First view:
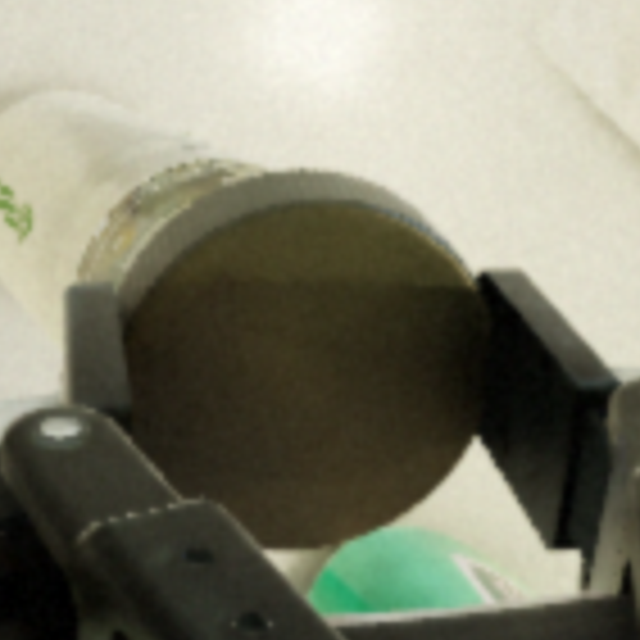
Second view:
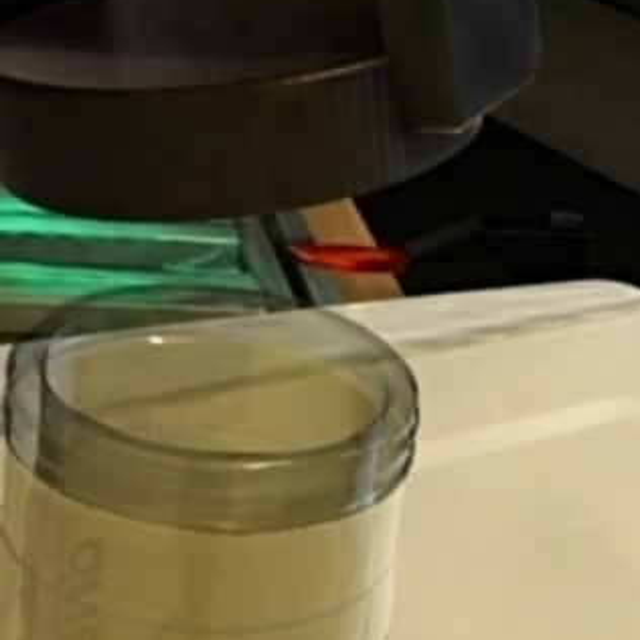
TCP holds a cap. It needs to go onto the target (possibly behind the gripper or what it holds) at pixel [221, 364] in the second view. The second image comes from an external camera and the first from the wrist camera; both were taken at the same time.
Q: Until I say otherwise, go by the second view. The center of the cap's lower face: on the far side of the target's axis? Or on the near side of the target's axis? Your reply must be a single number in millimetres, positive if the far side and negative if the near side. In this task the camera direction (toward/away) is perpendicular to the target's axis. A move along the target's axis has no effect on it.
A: 3

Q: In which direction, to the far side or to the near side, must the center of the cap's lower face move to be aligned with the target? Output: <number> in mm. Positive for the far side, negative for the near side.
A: -3

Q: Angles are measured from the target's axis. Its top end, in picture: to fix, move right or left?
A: right
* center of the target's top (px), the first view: [228, 313]
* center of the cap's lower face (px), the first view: [290, 347]
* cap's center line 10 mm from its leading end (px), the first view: [305, 379]
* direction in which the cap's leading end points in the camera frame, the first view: [-0.08, -0.33, 0.94]
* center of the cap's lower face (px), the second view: [245, 139]
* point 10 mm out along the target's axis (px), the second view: [229, 284]
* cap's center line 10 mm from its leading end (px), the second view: [229, 48]
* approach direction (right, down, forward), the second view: [-0.20, 0.86, 0.46]
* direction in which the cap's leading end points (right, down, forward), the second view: [0.05, 0.88, 0.48]
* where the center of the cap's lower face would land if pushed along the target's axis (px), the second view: [224, 352]
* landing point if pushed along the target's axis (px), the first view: [219, 296]

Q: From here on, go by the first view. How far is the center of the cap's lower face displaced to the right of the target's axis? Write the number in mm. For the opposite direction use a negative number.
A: -2

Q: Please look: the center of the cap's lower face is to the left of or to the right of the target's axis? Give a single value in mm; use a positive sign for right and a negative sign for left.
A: -2
